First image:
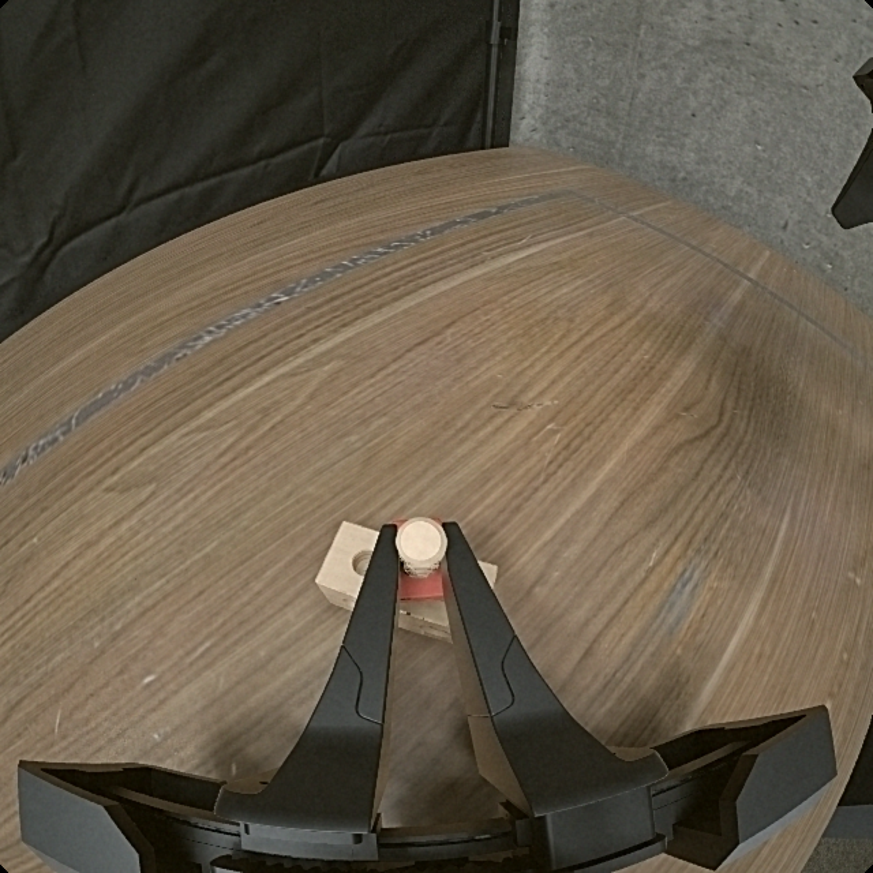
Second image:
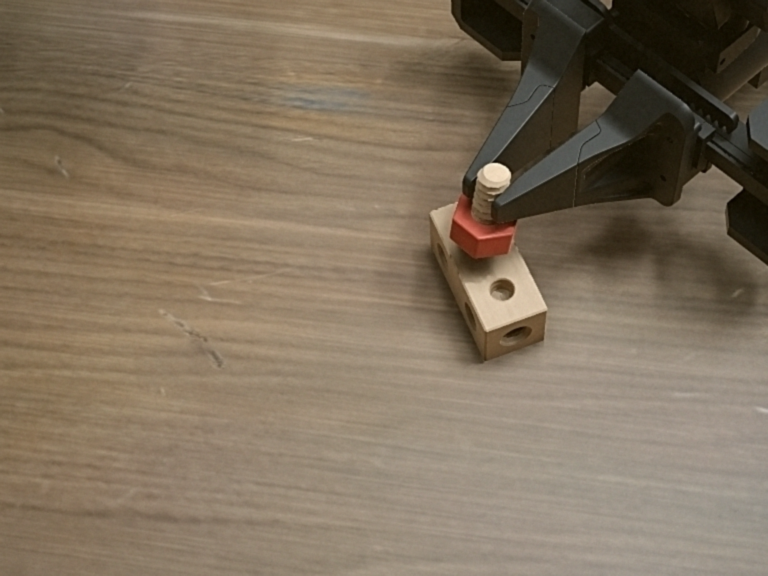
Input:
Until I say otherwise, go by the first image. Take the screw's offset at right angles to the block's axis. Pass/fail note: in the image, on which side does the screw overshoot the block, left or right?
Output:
Right

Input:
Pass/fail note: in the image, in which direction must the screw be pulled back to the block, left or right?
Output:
Left

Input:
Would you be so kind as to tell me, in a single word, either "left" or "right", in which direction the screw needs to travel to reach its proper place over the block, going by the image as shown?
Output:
left

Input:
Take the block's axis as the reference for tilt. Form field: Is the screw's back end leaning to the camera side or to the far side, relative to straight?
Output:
The back end leans 11.6° to the camera side.

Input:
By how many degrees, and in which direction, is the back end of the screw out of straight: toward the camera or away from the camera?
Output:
11.6°, toward the camera

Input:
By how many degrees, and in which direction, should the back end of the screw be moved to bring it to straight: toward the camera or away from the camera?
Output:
11.6°, away from the camera

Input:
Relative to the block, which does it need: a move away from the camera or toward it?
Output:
away

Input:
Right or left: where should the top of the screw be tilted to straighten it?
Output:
left

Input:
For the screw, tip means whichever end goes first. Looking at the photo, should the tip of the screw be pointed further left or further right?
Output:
It should be pointed further right.
